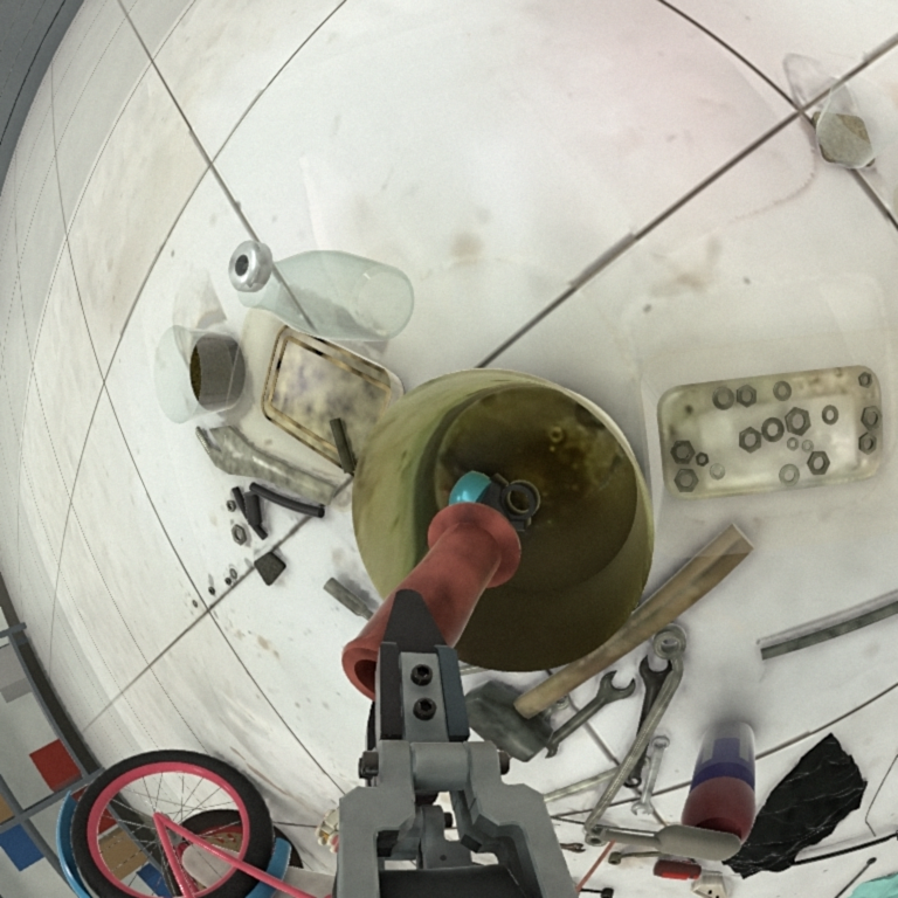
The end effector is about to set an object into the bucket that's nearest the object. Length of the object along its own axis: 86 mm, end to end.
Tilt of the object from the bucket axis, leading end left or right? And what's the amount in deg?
left, 2.7°
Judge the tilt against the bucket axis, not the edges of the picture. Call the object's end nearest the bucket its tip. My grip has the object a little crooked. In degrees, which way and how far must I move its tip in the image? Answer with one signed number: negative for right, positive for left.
-2.7°
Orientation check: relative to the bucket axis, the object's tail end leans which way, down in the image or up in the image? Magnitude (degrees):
down, 8.4°
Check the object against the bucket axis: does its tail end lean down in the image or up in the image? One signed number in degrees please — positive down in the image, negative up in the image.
8.4
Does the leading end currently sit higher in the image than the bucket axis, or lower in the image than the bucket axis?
higher
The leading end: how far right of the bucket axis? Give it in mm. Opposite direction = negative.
4
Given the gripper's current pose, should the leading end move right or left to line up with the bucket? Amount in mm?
left, 4 mm
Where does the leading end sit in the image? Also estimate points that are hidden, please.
(474, 544)
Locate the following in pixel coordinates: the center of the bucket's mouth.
(485, 536)
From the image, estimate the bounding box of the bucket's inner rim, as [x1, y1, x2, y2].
[354, 371, 651, 670]
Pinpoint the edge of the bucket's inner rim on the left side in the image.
(353, 513)
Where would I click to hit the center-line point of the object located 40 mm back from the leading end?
(438, 596)
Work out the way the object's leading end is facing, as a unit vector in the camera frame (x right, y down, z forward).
[0.38, -0.32, 0.87]
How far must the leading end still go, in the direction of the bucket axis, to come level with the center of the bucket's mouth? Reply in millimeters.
24 mm
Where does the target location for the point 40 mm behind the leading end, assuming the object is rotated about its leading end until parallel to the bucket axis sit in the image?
(433, 582)
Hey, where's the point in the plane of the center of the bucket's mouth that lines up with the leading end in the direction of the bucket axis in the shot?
(493, 527)
